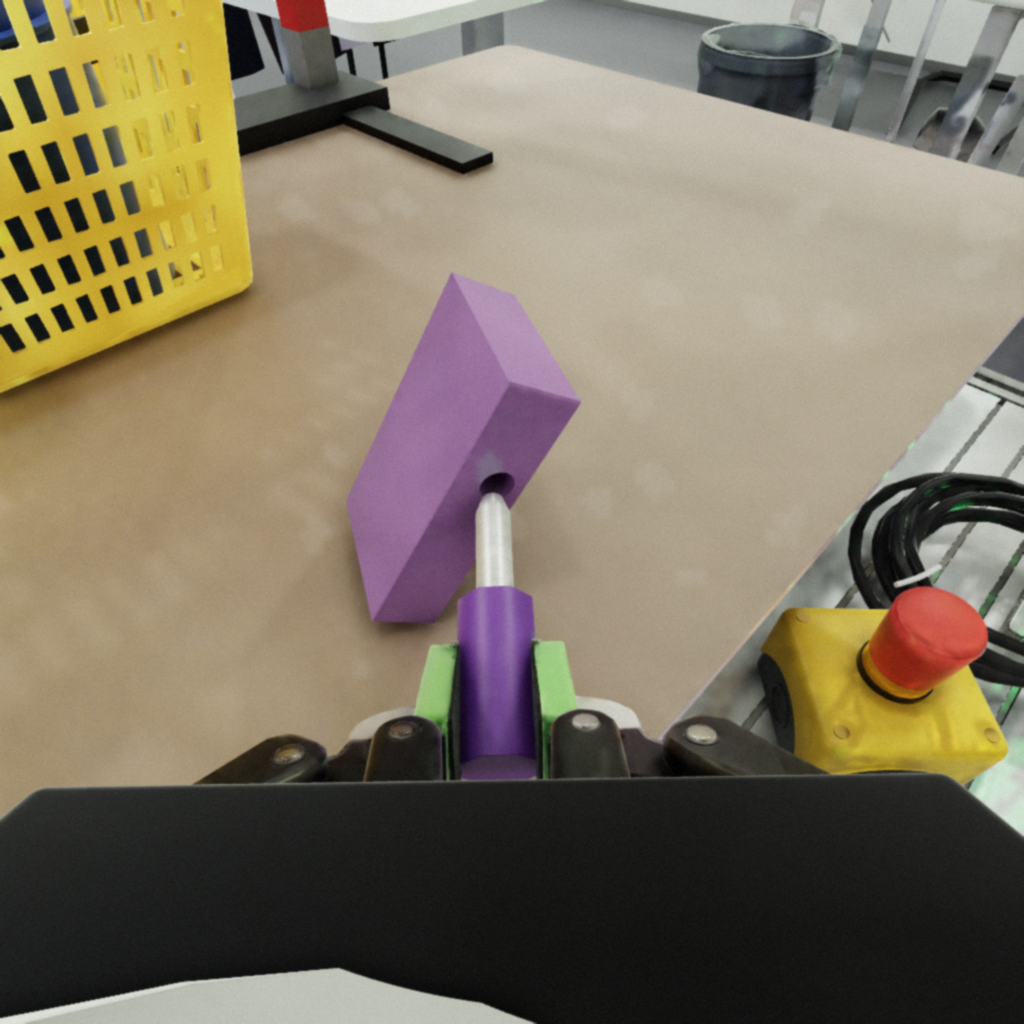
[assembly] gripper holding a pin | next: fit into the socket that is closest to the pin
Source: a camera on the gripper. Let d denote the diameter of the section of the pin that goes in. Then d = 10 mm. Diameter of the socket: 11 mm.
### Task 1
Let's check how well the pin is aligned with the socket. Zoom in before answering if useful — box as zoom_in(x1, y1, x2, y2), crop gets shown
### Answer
zoom_in(410, 440, 560, 590)
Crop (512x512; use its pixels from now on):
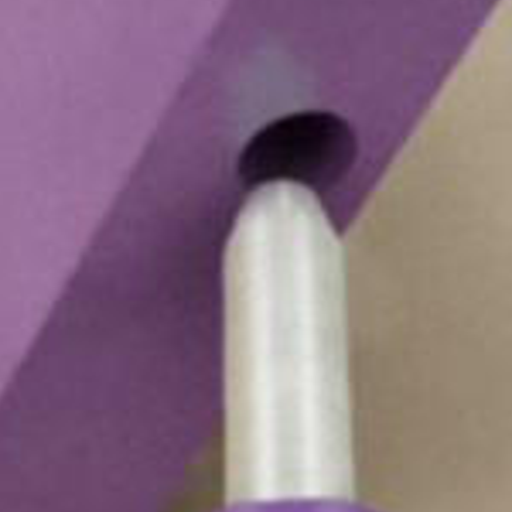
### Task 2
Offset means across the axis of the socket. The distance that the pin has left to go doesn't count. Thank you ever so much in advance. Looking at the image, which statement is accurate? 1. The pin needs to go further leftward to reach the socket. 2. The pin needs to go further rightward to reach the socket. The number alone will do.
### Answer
2
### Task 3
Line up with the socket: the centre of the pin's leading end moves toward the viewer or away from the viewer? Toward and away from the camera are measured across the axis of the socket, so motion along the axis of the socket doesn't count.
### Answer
toward
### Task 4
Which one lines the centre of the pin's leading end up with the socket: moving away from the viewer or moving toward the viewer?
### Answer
toward
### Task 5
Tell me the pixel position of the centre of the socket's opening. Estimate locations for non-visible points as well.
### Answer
x=297, y=158
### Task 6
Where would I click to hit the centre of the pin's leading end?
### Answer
x=281, y=201
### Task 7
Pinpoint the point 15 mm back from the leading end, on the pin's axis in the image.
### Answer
x=285, y=340
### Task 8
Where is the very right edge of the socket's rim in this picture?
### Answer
x=356, y=133
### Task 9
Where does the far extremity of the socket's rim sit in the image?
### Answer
x=313, y=196
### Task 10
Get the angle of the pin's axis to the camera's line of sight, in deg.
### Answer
49.5
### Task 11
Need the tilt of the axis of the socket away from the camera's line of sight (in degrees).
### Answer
48.3
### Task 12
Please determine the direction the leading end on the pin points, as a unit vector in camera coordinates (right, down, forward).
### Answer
[-0.04, -0.77, 0.63]
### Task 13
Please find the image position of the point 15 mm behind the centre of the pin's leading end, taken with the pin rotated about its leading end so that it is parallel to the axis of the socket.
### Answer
x=334, y=328
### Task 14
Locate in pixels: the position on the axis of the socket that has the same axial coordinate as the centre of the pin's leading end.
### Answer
x=307, y=182
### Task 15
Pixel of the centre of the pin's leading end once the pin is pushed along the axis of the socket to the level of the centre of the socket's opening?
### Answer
x=271, y=177
